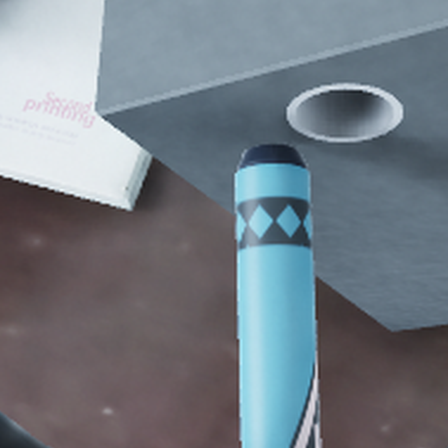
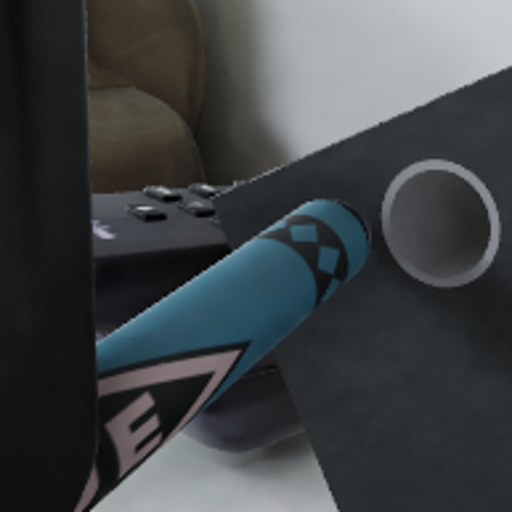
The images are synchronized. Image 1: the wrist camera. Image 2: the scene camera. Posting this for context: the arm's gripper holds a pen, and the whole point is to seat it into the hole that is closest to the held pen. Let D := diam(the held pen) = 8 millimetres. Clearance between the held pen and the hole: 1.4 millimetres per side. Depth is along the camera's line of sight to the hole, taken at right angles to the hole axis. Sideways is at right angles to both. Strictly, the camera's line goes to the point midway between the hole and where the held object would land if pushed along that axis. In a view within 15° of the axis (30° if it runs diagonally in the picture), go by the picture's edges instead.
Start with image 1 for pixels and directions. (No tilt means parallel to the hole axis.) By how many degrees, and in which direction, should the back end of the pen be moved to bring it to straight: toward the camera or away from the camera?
9°, toward the camera
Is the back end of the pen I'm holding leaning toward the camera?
No.
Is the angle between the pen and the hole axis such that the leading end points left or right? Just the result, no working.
Left
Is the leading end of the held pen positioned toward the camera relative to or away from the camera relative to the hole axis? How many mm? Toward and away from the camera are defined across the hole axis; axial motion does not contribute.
Away, 0.3 mm
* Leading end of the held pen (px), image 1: (271,147)
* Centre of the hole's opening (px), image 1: (344,114)
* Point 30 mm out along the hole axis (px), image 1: (349,384)
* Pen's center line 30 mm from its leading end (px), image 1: (280,429)
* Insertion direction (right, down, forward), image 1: [0.00, -0.93, 0.36]
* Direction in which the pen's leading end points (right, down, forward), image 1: [-0.04, -0.98, 0.21]
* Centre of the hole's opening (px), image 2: (439,224)
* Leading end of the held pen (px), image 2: (345,227)
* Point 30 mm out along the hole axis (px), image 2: (228,334)
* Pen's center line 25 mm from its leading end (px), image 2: (159,372)
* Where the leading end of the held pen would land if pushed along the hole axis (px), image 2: (367,218)
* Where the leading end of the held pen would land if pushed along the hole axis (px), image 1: (272,116)
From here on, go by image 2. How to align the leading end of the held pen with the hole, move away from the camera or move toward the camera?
Toward
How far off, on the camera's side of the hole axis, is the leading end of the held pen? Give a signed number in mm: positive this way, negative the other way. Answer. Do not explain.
-7.1
